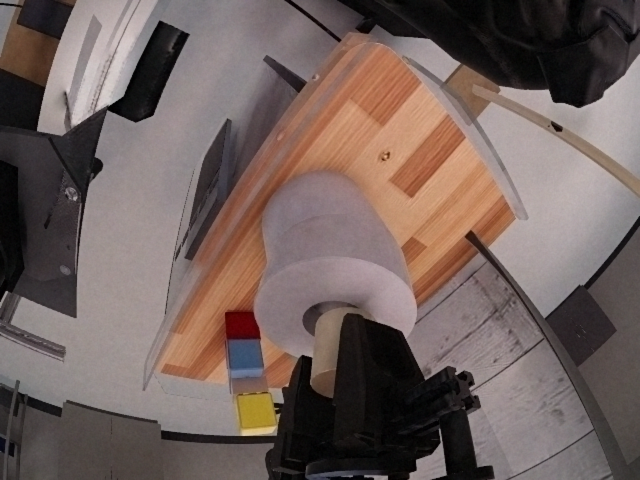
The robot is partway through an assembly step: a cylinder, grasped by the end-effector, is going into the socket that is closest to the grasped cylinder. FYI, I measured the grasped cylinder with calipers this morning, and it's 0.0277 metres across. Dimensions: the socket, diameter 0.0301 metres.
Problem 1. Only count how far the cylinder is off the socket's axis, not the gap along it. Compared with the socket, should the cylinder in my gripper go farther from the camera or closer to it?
It should go farther from the camera.
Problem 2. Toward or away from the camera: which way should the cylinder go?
Away from the camera
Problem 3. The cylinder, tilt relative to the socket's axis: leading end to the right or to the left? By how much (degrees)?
Left, 0.7 deg
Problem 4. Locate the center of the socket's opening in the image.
[334, 323]
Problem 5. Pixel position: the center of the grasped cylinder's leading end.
[346, 327]
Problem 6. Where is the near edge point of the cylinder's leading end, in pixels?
[347, 306]
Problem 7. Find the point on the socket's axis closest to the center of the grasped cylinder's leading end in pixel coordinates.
[334, 330]
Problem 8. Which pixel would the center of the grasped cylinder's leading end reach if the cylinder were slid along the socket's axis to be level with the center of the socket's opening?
[346, 320]
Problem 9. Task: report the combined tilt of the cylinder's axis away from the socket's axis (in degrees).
0.7 deg
